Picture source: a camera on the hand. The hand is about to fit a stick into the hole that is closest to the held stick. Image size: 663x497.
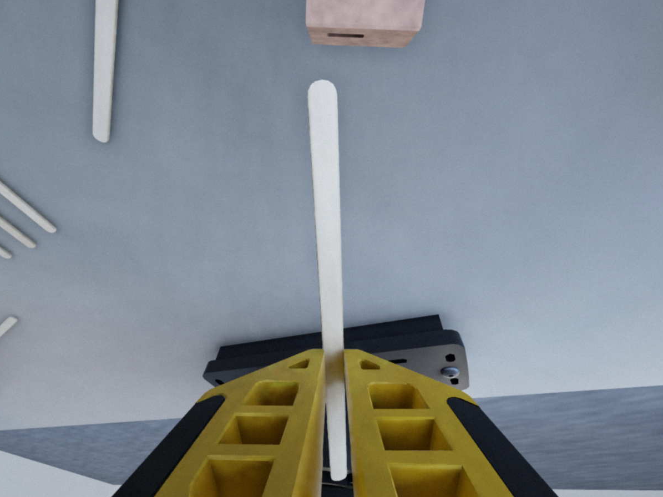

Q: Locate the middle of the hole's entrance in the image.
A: [345, 35]
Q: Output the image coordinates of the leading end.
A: [321, 79]
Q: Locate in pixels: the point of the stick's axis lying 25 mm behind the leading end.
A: [326, 195]
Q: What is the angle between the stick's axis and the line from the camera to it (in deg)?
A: 83
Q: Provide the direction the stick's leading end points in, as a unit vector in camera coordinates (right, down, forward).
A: [-0.05, -0.93, -0.37]
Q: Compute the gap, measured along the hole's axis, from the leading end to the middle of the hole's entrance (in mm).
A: 8.1
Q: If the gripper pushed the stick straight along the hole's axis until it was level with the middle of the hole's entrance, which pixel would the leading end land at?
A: [323, 34]
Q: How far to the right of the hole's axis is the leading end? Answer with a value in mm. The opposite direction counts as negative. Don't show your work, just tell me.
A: -4.5
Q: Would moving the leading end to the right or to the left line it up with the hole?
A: right
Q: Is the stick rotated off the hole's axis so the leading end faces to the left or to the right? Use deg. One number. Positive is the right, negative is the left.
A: -5
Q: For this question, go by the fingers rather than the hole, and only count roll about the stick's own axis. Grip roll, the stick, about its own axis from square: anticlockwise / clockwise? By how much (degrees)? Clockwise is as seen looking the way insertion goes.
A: 10° clockwise
